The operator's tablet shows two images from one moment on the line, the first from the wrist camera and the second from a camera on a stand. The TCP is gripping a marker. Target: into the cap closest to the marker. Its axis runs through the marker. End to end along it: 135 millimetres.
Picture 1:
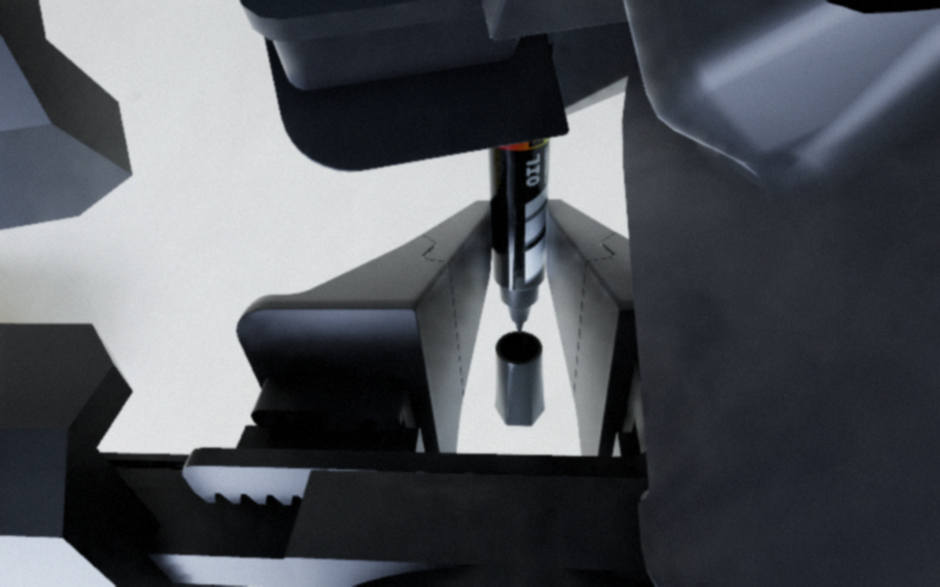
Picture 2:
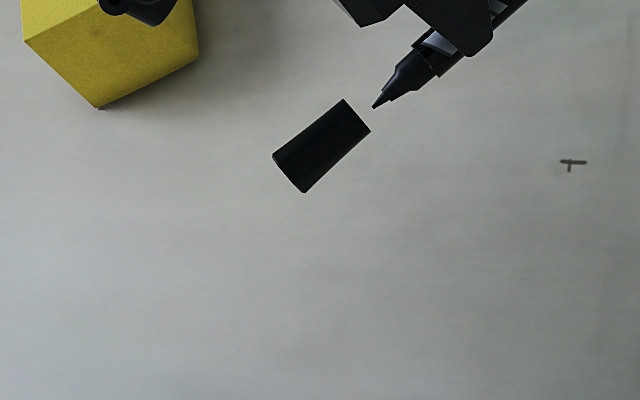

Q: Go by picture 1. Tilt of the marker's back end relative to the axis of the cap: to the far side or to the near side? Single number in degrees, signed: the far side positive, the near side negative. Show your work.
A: Leading end at [519, 331]
50 mm back along its center line: [518, 190]
If it were straight, that would be at [517, 188]
The difference has a component of 2.0 px to the near side
At about 2.08 px/mm, that's 2.0 / 2.08 = 1.0 mm
Its back end leans asin(1.0 / 50) = 1° that way, so its leading end points to the far side
Final answer: -1
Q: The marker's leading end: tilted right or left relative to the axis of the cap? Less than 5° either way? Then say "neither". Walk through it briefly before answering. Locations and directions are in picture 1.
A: Leading end at [519, 331]
50 mm back along its center line: [518, 190]
If it were straight, that would be at [517, 188]
The difference has a component of 1.3 px right
At about 4.03 px/mm, that's 1.3 / 4.03 = 0.3 mm
Its back end leans asin(0.3 / 50) = 0° that way
Final answer: neither
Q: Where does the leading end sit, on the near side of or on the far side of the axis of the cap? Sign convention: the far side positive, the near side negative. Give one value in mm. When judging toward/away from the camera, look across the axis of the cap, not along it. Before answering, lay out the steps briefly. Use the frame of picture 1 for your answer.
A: Picture 1: leading end at [519, 331], cap at [518, 347]
Picture 2: leading end at [372, 108], cap at [357, 115]
Let g be the gap along the axis, d the offset away from picture 1's camera, and s the offset to the right in picture 1
s ≈ 0.3 mm
In picture 1 it looks 4.9 mm out along the axis: 0.69 g + 0.72 d = 4.9
In picture 2 it looks 5.4 mm out along the axis: 1.0 g - 0.01 d + 0.01 s = 5.4
Solving: g = 5.4 mm, d = 1.6 mm
Final answer: 1.6
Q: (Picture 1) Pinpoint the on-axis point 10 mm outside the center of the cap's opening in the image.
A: [518, 324]
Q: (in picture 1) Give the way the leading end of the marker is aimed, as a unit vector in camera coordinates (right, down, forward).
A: [0.06, 0.74, 0.67]
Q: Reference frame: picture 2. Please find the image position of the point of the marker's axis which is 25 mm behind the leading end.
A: [429, 58]
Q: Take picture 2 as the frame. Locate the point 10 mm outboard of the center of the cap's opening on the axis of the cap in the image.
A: [380, 95]
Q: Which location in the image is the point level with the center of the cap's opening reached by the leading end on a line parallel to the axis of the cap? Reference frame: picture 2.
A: [360, 118]
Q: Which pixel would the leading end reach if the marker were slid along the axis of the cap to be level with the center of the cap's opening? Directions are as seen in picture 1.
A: [519, 343]
